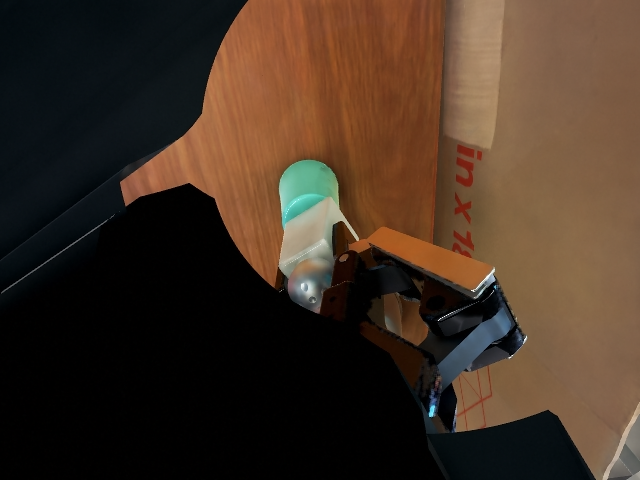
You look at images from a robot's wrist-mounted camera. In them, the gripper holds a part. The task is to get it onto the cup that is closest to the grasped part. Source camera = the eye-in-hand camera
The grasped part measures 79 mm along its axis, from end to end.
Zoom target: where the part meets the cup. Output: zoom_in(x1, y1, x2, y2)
zoom_in(230, 180, 410, 360)
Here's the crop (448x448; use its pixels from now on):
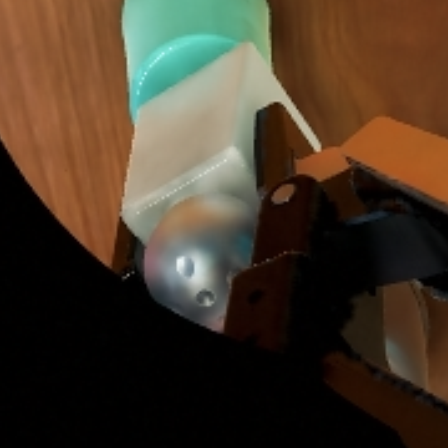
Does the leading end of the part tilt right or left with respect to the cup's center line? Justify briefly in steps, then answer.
Leading end at (229, 126)
50 mm back along its center line: (216, 220)
If it were straight, that would be at (244, 229)
The difference has a component of 27.0 px left
At about 4.75 px/mm, that's 27.0 / 4.75 = 5.7 mm
Its tail end leans asin(5.7 / 50) = 7° that way, so its leading end points right
Answer: right
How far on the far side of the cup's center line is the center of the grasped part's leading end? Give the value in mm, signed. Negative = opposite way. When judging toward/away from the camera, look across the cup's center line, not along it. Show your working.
Leading end at (229, 126), cup at (203, 105)
Gap along the axis ≈ 5.2 mm
Pushed straight on, it lands at (228, 118)
Its miss has a component of 15.7 px away from the camera
Scale that way ≈ 3.41 px/mm
Offset = 15.7 / 3.41 = 4.6 mm
Answer: 4.6
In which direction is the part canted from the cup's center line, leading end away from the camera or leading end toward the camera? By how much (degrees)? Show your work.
If it were straight, the part would be seen about 26° from end-on
It's seen about 23° from end-on
Its tail end leans 26 - 23 = 3° toward the camera, so its leading end points away from the camera
Answer: away, 3°
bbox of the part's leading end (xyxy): [136, 37, 323, 208]
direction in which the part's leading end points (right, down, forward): [0.06, -0.41, 0.91]
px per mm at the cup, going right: 3.8
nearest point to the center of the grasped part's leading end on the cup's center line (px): (203, 113)
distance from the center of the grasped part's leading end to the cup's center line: 7.9 mm
